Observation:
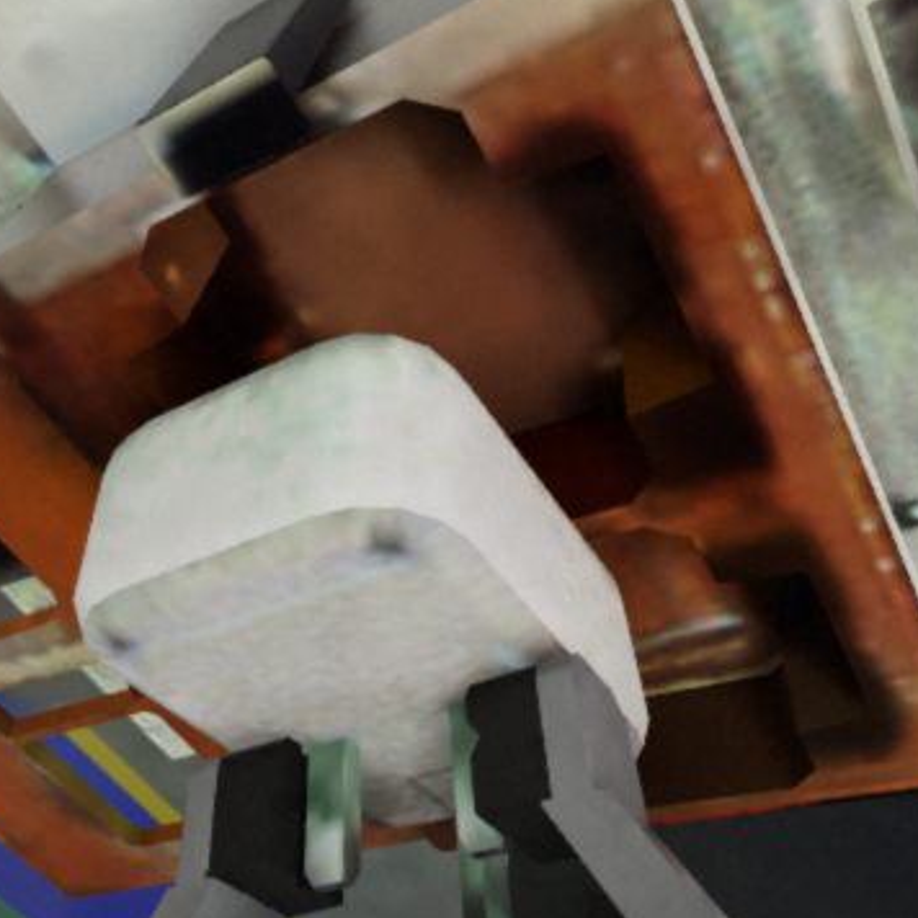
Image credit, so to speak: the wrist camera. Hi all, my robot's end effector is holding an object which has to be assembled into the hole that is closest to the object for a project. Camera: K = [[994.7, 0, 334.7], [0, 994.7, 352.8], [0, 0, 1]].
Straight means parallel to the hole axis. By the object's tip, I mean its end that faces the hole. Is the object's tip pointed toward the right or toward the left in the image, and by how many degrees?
Toward the left, 11°
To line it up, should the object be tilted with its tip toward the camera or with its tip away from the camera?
Tilt it 6° with its tip away from the camera.
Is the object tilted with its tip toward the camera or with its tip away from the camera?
It's tilted 6° with its tip toward the camera.
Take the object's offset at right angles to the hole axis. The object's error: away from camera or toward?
Away from the camera.
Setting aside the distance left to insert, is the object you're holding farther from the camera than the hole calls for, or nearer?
Farther
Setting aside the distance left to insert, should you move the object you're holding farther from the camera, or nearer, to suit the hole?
Nearer
